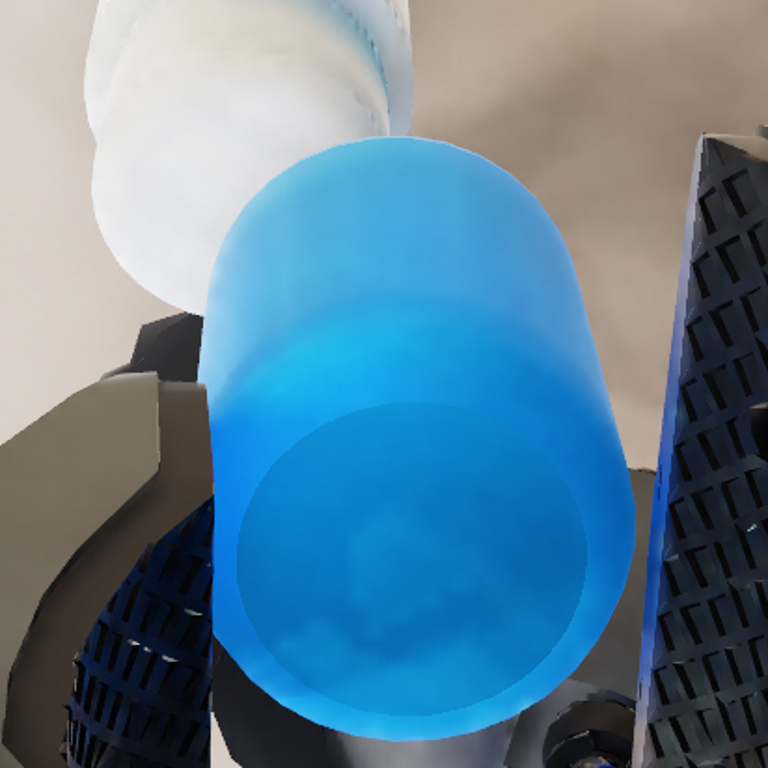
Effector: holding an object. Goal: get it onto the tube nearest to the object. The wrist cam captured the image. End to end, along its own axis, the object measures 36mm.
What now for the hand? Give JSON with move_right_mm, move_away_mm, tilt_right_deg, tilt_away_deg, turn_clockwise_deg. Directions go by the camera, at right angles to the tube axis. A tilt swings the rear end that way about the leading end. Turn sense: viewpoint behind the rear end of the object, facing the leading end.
{"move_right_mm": -10.5, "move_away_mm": 0.6, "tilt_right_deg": 0, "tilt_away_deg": 10, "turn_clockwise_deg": 0}
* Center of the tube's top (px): (242, 199)
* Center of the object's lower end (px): (392, 312)
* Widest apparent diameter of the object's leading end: 373 px
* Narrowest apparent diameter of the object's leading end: 345 px
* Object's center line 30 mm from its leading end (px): (408, 511)
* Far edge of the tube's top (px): (242, 329)
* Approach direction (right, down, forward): [-0.03, -0.51, 0.86]
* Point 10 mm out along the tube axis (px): (237, 268)
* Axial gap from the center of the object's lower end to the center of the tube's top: 16.6 mm
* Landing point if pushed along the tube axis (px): (387, 195)
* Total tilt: 10 deg
